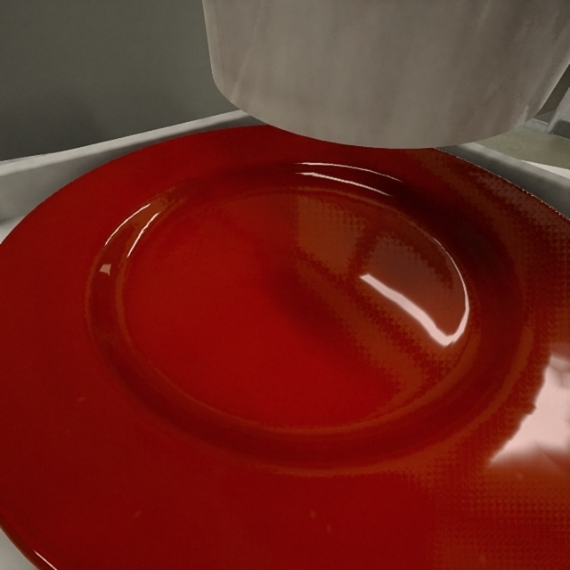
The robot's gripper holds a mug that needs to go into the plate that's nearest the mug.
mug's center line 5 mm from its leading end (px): [376, 37]
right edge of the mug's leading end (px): [541, 68]
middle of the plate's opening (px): [289, 226]
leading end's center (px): [372, 61]
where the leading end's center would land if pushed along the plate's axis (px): [333, 264]

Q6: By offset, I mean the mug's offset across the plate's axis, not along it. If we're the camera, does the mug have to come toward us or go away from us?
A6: away from us

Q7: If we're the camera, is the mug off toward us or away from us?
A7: toward us
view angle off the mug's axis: 72 degrees

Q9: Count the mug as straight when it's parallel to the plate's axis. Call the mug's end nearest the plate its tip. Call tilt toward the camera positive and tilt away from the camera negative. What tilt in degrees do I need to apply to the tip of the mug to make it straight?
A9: +7°

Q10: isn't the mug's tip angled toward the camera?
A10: no
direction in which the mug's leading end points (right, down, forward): [0.01, 0.60, 0.80]
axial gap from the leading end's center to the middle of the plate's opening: 6.99 cm
